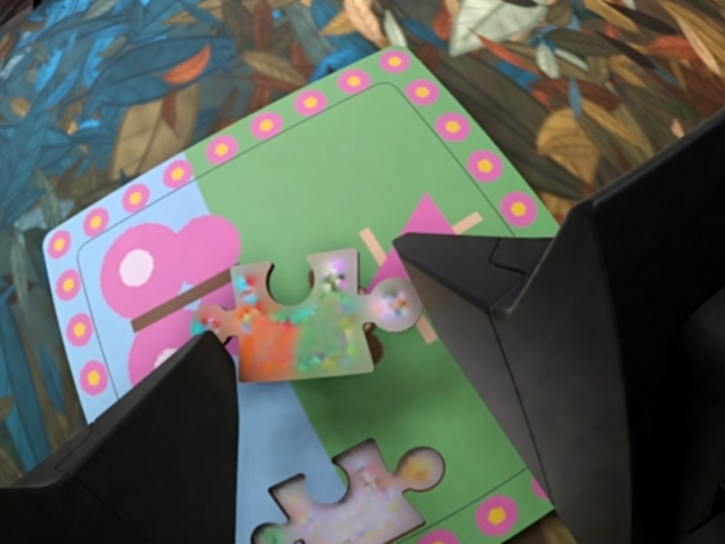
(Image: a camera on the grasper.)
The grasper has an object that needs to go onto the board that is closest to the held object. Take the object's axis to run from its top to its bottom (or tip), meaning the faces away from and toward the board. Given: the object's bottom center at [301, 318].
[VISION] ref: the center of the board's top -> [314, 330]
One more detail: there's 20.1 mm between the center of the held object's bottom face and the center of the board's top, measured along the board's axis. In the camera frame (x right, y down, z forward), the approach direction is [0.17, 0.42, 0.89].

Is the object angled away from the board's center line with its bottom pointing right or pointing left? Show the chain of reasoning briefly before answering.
Bottom at [301, 318]
10 mm back along its center line: [286, 313]
If it were straight, that would be at [292, 307]
The difference has a component of 5.5 px left
At about 4.94 px/mm, that's 5.5 / 4.94 = 1.1 mm
Its top leans asin(1.1 / 10) = 6° that way, so its bottom points right
Final answer: Right

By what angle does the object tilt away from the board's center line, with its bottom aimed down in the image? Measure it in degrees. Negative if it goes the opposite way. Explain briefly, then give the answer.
Bottom at [301, 318]
10 mm back along its center line: [286, 313]
If it were straight, that would be at [292, 307]
The difference has a component of 5.7 px down in the image
At about 4.88 px/mm, that's 5.7 / 4.88 = 1.2 mm
Its top leans asin(1.2 / 10) = 7° that way, so its bottom points up in the image
Final answer: -7

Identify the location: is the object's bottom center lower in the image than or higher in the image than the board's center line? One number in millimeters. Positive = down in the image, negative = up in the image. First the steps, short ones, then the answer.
Bottom at [301, 318], board at [314, 330]
Gap along the axis ≈ 20.1 mm
Pushed straight on, it lands at [315, 333]
Its miss has a component of 3.6 px down in the image
Scale that way ≈ 3.73 px/mm
Offset = 3.6 / 3.73 = 1.0 mm
Final answer: 1.0
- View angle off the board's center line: 14°
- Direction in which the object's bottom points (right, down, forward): [0.28, 0.30, 0.91]
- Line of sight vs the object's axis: 18°
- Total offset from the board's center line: 1.0 mm
